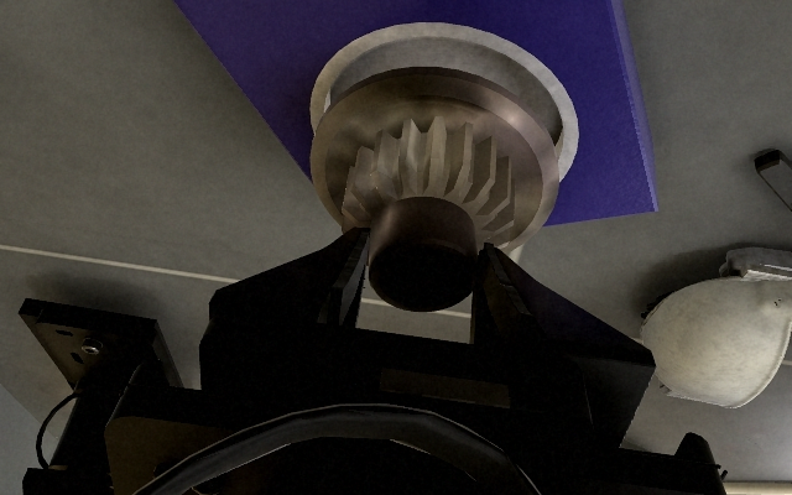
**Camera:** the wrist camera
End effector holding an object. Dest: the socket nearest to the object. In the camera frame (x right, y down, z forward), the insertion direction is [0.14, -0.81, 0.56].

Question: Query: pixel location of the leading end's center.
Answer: [434, 170]
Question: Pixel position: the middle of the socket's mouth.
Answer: [441, 136]
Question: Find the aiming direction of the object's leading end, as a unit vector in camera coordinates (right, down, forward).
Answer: [0.11, -0.75, 0.66]
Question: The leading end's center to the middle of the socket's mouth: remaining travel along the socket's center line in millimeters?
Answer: 15.8 mm
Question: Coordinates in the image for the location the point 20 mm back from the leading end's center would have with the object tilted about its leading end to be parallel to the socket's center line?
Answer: [426, 219]
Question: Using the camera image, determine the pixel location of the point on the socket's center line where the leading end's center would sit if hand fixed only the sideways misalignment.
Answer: [436, 172]
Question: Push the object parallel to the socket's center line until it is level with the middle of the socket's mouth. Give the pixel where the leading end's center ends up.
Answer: [439, 134]
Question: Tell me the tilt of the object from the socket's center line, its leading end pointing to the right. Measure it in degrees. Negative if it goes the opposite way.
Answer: -1
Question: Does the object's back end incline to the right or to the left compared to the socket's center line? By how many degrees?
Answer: Right, 1°
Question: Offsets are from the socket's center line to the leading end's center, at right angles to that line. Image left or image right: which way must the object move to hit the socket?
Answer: Image right
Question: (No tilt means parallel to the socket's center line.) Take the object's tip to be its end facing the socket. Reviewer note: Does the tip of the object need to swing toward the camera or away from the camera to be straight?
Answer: The tip needs to swing 7° toward the camera.
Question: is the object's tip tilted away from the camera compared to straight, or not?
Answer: yes
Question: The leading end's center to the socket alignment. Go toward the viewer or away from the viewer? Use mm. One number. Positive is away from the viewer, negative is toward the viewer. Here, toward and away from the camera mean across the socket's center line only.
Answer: 0.8
